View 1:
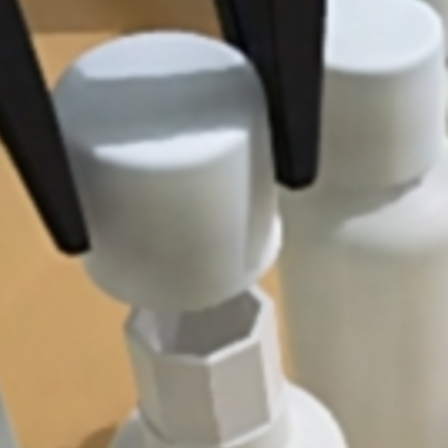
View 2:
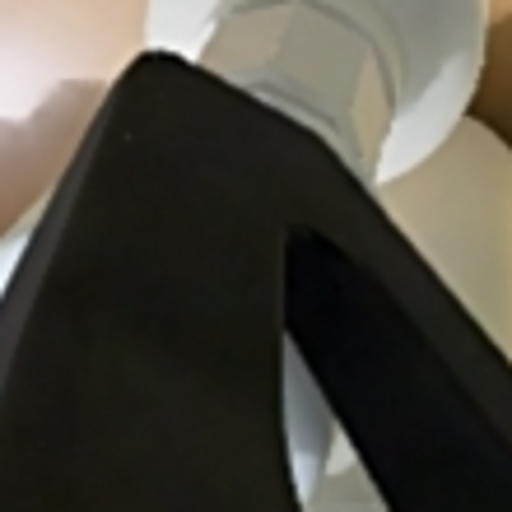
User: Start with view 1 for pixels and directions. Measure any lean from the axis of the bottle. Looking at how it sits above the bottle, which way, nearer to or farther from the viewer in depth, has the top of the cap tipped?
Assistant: Toward the viewer
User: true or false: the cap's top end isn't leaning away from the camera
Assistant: true
